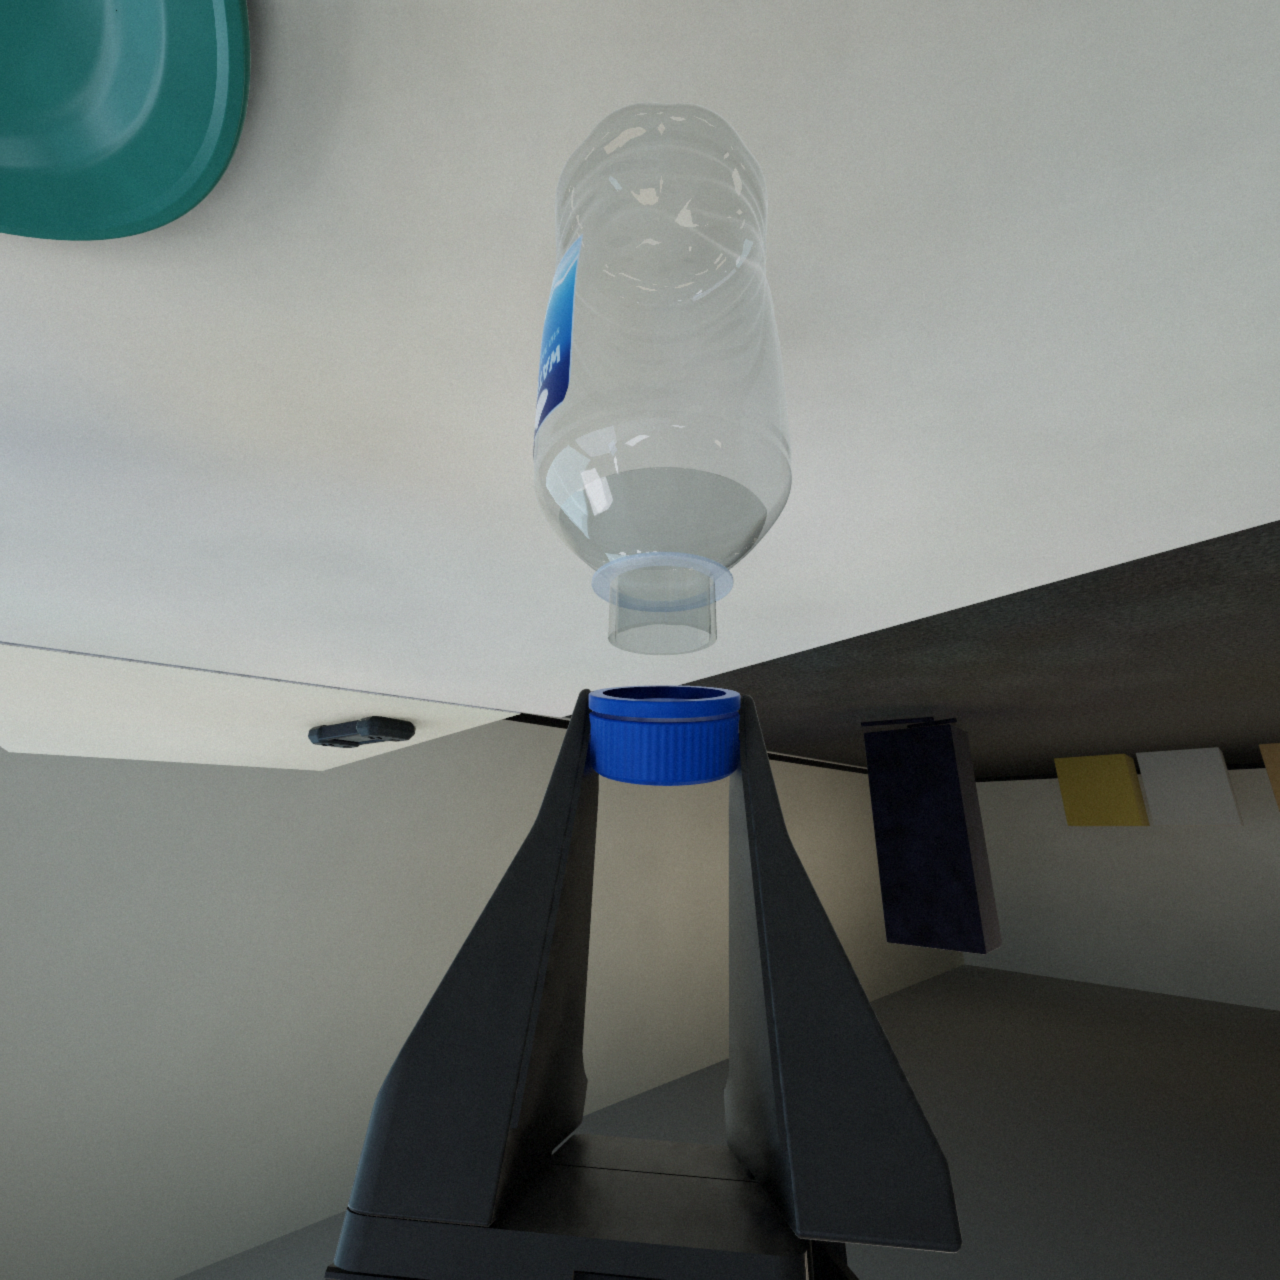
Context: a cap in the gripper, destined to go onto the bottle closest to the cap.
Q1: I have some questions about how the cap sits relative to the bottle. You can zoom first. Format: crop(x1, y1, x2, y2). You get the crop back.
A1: crop(530, 480, 840, 790)
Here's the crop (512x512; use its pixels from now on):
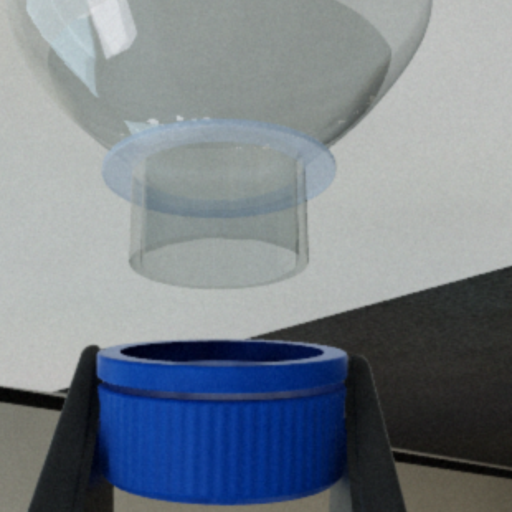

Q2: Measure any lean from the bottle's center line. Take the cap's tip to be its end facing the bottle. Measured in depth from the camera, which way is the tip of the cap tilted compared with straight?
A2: Toward the camera

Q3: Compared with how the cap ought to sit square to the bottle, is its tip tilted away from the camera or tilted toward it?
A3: Toward it

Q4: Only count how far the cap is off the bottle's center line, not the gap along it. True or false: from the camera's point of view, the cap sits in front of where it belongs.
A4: True

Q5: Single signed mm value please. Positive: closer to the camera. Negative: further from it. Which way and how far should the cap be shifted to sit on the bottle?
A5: -7.8

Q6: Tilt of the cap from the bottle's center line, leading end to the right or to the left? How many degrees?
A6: Right, 0.3°

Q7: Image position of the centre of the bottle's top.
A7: (218, 264)

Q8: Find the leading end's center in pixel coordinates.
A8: (221, 350)

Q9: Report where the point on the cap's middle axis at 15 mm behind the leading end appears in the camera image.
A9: (221, 473)

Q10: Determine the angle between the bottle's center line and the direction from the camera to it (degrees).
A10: 71.9°

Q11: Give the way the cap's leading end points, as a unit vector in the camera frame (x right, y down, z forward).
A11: [0.00, -1.00, -0.02]

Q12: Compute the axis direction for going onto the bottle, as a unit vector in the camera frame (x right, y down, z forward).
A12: [0.01, -0.95, 0.31]

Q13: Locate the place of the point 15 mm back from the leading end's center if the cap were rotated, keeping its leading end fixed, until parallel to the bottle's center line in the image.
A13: (222, 476)
